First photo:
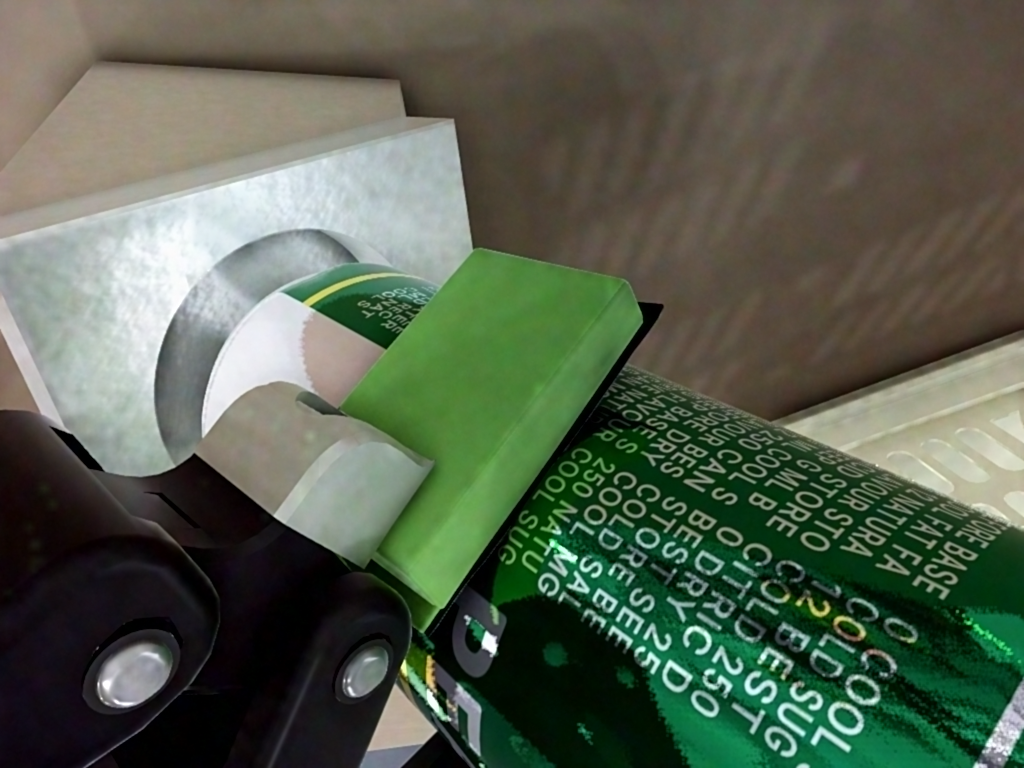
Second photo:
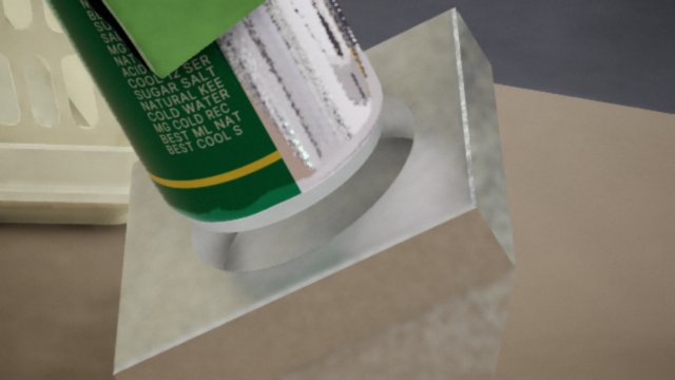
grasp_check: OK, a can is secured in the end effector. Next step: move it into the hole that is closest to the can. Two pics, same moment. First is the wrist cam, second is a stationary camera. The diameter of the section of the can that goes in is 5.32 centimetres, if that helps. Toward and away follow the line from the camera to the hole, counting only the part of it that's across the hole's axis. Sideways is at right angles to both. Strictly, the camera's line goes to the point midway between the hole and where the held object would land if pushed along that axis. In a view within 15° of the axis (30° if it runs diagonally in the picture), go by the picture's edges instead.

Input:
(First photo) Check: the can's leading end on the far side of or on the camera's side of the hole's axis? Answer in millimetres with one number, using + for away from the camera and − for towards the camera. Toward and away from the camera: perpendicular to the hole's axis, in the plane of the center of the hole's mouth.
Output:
3.7
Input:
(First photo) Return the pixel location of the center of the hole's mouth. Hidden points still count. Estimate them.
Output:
(306, 376)
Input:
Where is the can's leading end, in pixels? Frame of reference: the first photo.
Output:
(329, 392)
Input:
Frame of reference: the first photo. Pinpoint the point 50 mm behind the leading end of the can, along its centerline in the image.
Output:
(502, 509)
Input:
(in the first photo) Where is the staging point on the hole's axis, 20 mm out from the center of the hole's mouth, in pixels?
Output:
(367, 406)
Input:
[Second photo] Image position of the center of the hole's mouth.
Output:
(301, 180)
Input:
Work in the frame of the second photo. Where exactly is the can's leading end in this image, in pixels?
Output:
(284, 163)
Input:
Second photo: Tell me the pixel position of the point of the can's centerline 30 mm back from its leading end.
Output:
(222, 53)
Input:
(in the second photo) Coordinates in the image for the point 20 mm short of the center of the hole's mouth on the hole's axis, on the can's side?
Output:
(255, 112)
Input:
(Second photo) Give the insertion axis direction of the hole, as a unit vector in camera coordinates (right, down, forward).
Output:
[0.49, 0.72, 0.50]
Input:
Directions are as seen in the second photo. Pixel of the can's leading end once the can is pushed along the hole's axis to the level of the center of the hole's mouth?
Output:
(293, 176)
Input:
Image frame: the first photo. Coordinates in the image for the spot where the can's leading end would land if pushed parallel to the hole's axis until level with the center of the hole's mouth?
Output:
(319, 386)
